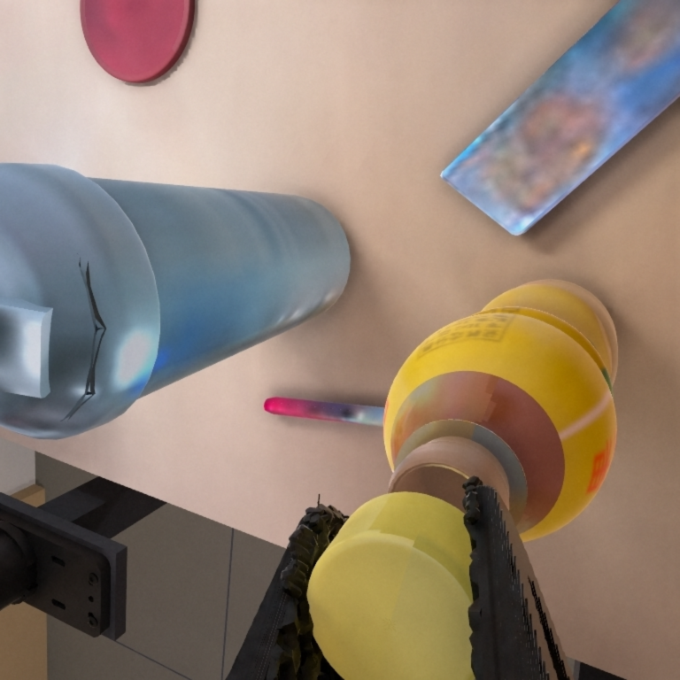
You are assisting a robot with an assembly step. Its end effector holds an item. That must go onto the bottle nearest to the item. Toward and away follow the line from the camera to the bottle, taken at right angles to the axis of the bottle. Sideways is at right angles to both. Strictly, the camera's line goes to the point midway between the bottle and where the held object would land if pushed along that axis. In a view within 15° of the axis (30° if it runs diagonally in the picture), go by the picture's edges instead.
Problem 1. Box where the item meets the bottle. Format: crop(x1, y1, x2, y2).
crop(270, 380, 570, 680)
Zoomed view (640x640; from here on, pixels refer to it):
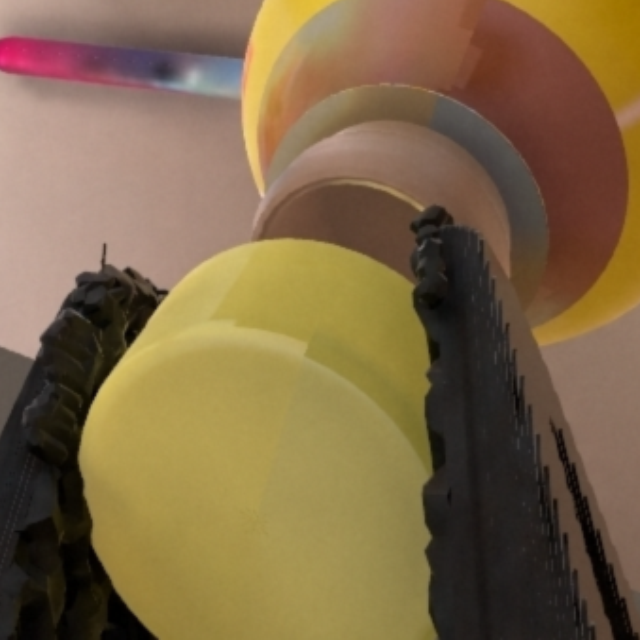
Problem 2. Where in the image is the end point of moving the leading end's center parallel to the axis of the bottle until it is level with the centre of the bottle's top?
(389, 278)
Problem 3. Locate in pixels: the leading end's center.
(311, 408)
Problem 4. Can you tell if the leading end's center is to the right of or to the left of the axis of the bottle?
right
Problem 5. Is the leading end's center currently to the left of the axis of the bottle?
no
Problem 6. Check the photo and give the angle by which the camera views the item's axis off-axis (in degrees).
32
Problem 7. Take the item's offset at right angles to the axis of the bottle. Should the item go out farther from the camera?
Yes
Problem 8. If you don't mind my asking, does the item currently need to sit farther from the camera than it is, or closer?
farther
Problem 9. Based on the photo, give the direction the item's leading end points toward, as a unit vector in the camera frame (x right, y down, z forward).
[0.36, -0.14, 0.92]
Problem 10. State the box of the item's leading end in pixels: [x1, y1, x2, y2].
[143, 237, 495, 577]
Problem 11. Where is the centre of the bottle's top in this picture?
(360, 284)
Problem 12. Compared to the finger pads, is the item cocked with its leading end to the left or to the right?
right
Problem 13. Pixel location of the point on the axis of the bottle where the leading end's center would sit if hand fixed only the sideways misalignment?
(278, 414)
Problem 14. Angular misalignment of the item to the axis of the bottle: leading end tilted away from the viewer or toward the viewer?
away
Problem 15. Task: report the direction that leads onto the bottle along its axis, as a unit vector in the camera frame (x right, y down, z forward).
[0.42, -0.19, 0.89]
